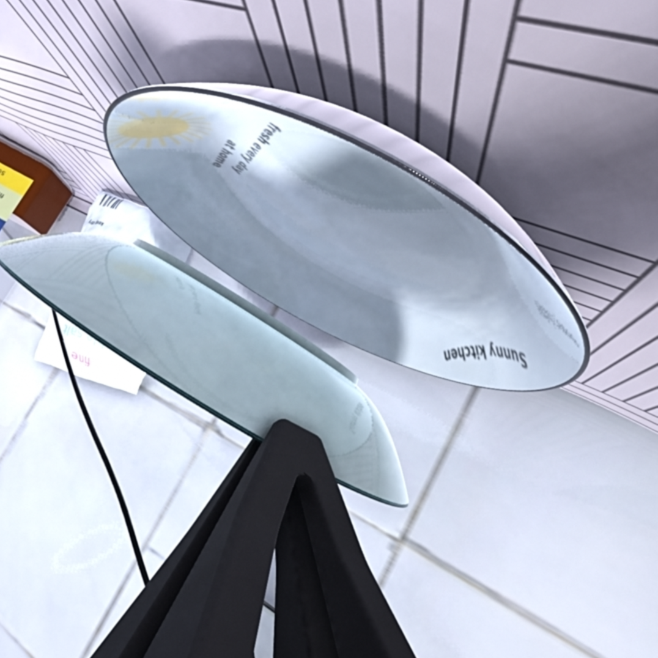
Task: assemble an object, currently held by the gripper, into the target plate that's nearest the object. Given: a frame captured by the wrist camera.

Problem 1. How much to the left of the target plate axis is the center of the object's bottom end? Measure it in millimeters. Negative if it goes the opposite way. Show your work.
Leading end at (248, 311), target plate at (320, 275)
Gap along the axis ≈ 24.3 mm
Pushed straight in, it lands at (274, 266)
Its miss has a component of 45.3 px to the left
Scale that way ≈ 2.3 px/mm
Offset = 45.3 / 2.3 = 19.7 mm
Answer: 19.7
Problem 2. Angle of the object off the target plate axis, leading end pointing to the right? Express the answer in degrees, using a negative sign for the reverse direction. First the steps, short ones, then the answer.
Leading end at (248, 311)
30 mm back along its center line: (212, 368)
If it were straight, that would be at (214, 370)
The difference has a component of 3.4 px to the left
At about 2.25 px/mm, that's 3.4 / 2.25 = 1.5 mm
Its back end leans asin(1.5 / 30) = 3° that way, so its leading end points to the right
Answer: 3
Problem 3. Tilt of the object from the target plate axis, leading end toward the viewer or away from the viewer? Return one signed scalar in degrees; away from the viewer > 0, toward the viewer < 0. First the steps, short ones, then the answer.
If it were straight, the object would be seen about 81° from end-on
It's seen about 87° from end-on
Its back end leans 87 - 81 = 6° away from the viewer, so its leading end points toward the viewer
Answer: -6
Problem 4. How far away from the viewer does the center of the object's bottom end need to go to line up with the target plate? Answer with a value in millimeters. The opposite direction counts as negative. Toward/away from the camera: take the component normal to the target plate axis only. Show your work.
Leading end at (248, 311), target plate at (320, 275)
Gap along the axis ≈ 24.3 mm
Pushed straight in, it lands at (274, 266)
Its miss has a component of 14.2 px away from the viewer
Scale that way ≈ 0.65 px/mm
Offset = 14.2 / 0.65 = 21.8 mm
Answer: -21.8
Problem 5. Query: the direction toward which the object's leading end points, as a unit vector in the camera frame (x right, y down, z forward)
[0.53, -0.85, 0.02]
